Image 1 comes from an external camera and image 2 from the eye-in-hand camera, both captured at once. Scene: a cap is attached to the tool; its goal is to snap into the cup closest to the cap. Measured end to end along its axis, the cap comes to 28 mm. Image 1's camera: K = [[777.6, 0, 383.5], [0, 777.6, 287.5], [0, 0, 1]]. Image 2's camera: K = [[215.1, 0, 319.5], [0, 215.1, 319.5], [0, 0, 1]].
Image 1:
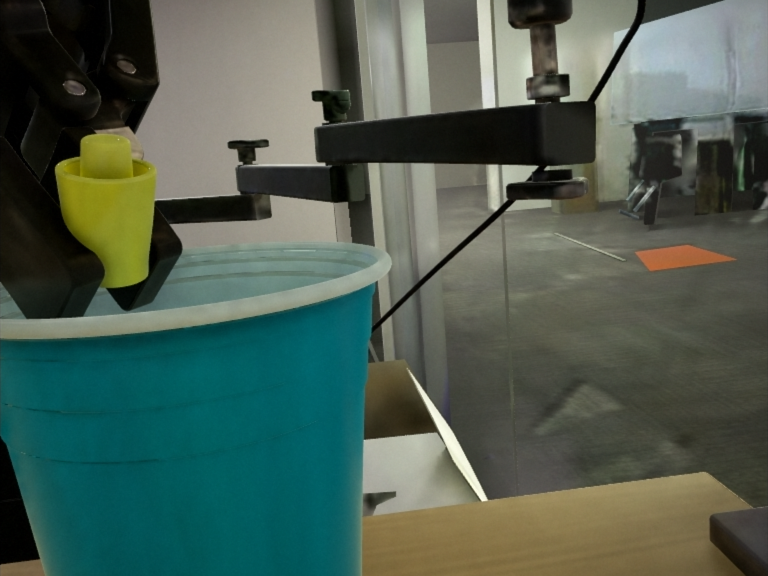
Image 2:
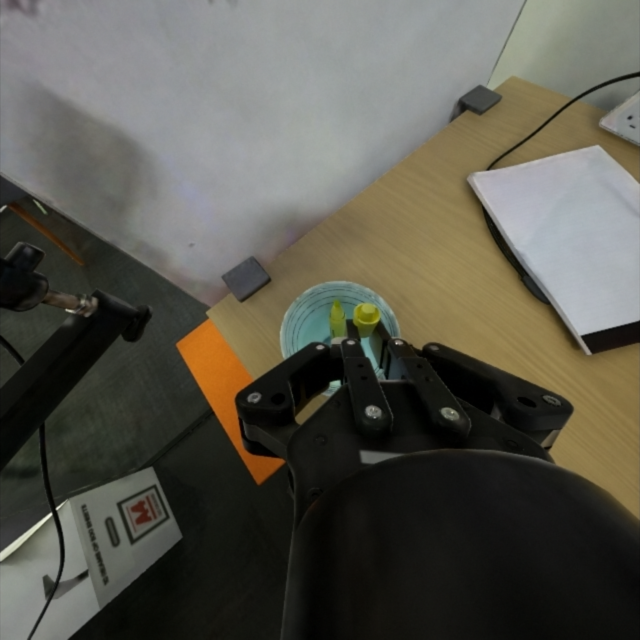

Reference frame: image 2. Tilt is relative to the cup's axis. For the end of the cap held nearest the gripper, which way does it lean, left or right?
right
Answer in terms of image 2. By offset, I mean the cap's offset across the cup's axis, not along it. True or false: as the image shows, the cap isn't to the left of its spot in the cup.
True
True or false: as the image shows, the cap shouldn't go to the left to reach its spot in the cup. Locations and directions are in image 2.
False
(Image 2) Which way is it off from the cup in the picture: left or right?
Right
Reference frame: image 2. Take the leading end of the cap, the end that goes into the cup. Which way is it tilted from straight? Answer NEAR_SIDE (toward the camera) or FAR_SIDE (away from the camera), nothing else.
NEAR_SIDE
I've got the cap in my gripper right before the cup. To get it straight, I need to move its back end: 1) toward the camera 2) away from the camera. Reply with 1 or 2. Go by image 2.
1
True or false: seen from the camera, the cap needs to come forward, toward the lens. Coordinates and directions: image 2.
True
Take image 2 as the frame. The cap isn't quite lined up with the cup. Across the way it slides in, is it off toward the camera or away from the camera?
away
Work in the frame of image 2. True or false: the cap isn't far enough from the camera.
False
